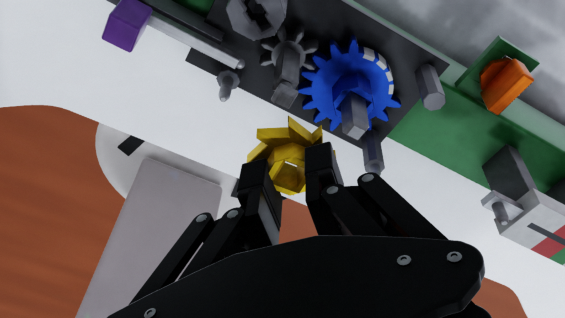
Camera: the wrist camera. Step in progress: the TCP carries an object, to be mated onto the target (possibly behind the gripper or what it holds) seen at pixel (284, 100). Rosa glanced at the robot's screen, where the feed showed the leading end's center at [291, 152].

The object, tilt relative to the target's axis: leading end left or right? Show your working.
Leading end at [291, 152]
10 mm back along its center line: [291, 169]
If it were straight, that would be at [289, 170]
The difference has a component of 1.5 px right
At about 2.91 px/mm, that's 1.5 / 2.91 = 0.5 mm
Its back end leans asin(0.5 / 10) = 3° that way, so its leading end points left
So: left

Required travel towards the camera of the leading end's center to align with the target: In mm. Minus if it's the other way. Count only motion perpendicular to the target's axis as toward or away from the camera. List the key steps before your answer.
Leading end at [291, 152], target at [284, 100]
Gap along the axis ≈ 19.3 mm
Pushed straight on, it lands at [293, 121]
Its miss has a component of 19.8 px away from the camera
Scale that way ≈ 2.17 px/mm
Offset = 19.8 / 2.17 = 9.1 mm
So: 9.1
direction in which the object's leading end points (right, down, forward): [0.00, -0.61, 0.79]
